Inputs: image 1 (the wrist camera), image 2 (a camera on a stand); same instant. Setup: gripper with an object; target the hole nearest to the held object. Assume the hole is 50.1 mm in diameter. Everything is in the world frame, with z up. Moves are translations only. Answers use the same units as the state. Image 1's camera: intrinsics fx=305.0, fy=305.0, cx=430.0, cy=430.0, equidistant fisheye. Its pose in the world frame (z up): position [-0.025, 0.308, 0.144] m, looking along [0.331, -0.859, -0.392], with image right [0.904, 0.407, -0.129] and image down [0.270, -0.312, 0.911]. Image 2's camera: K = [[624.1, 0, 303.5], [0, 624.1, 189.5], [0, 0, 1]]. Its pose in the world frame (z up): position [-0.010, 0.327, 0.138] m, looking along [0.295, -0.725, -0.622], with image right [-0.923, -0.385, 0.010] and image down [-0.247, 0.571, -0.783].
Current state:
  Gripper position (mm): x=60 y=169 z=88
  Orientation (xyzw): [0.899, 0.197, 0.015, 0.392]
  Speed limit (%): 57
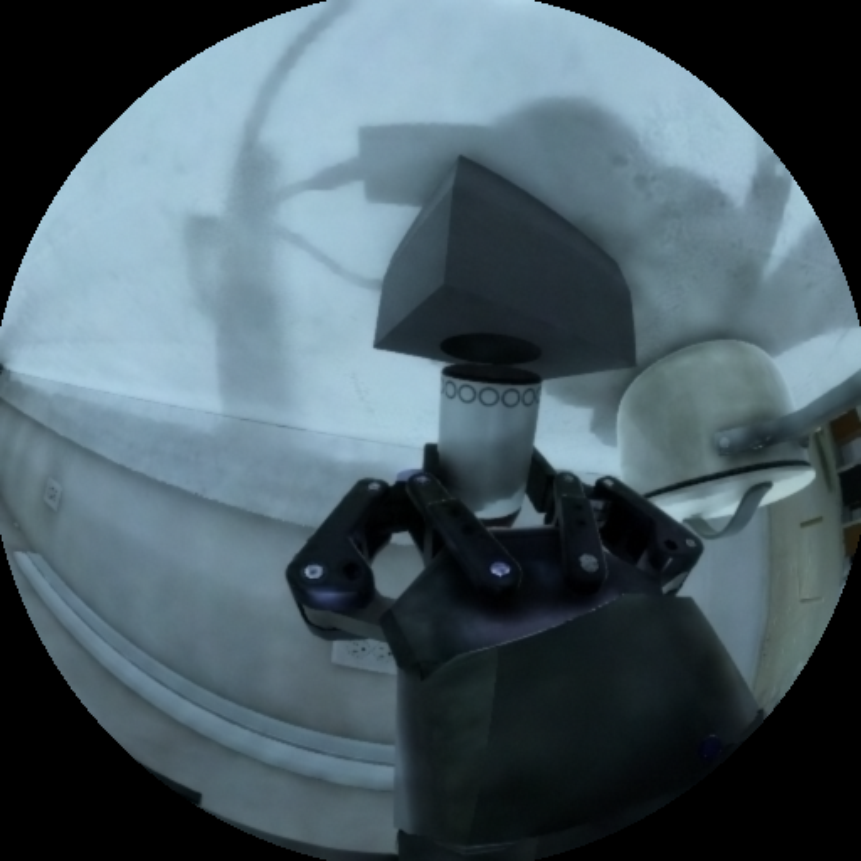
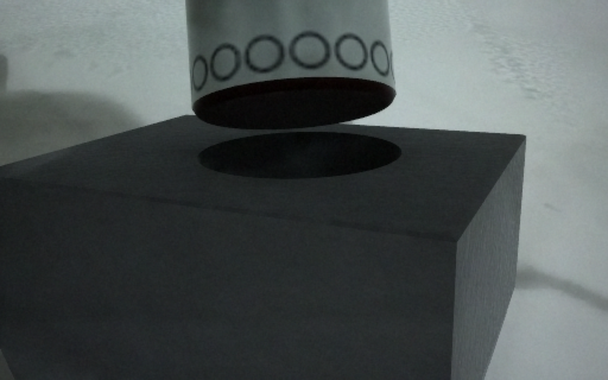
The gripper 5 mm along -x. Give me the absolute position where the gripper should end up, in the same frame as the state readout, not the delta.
x=55 y=169 z=88
